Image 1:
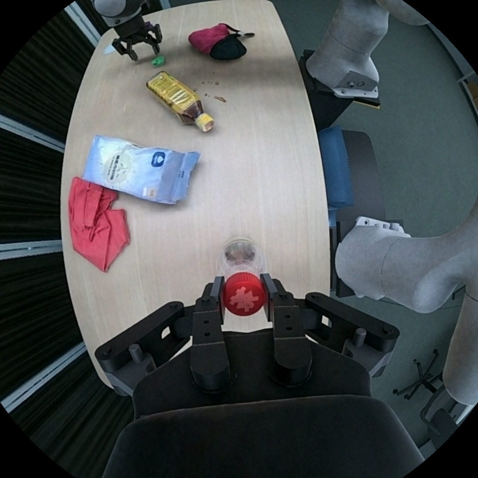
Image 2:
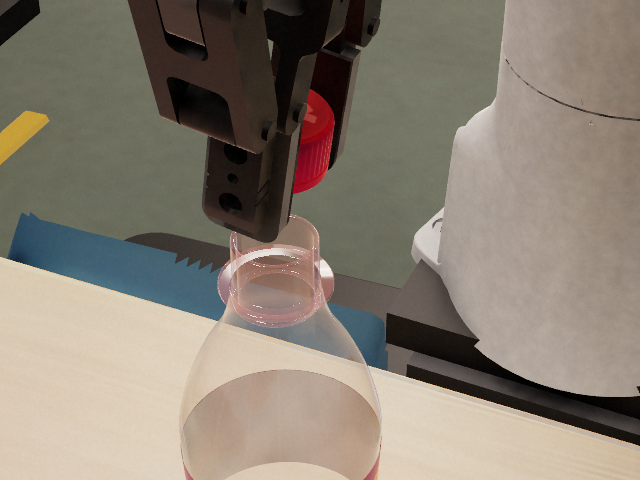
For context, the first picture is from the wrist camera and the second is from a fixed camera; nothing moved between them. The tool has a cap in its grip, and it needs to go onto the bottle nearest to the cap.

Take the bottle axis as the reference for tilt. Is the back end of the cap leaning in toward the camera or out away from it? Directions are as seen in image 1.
away
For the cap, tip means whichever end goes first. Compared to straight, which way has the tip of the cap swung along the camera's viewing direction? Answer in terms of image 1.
Toward the camera
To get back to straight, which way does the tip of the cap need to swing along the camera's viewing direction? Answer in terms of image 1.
Away from the camera
